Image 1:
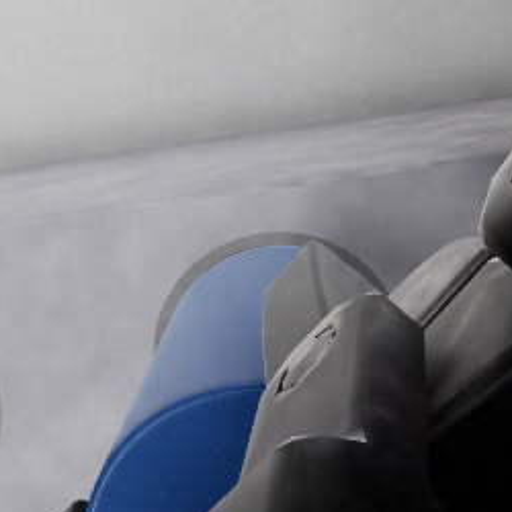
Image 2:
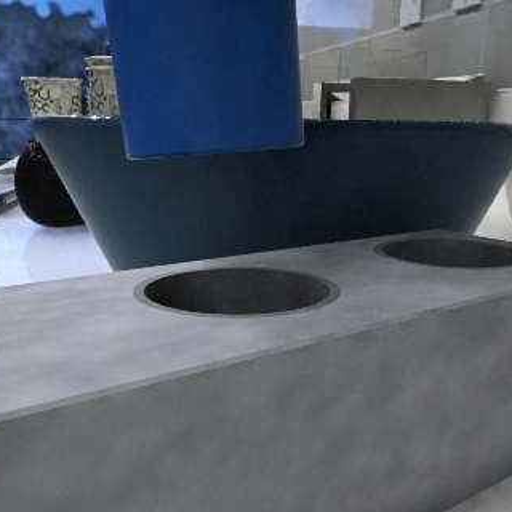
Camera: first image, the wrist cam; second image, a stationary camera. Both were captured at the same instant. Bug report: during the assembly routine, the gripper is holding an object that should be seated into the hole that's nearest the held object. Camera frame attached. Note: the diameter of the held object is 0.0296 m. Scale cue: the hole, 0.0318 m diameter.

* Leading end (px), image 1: (281, 360)
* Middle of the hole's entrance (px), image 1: (278, 352)
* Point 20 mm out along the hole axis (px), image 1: (282, 405)
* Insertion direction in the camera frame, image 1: [0.02, -0.36, 0.93]
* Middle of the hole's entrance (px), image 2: (237, 288)
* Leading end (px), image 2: (216, 152)
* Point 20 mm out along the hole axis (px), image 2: (236, 166)
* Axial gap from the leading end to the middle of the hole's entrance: 21.7 mm
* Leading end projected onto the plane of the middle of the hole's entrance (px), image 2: (219, 280)
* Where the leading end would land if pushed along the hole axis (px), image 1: (276, 306)
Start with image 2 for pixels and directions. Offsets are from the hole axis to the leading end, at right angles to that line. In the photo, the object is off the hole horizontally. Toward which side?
The left side
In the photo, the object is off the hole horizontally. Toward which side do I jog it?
The right side
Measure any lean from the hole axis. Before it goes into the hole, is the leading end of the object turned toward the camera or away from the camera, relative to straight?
toward
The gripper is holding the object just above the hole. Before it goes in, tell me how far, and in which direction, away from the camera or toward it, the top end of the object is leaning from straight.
3 degrees, away from the camera
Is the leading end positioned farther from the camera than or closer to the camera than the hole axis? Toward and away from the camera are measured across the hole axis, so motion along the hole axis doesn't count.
Farther
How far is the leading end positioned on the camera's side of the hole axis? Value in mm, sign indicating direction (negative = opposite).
-6.1
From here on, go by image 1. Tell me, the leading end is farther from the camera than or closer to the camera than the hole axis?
Closer
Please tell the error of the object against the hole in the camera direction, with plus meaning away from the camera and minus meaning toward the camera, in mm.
-6.9 mm
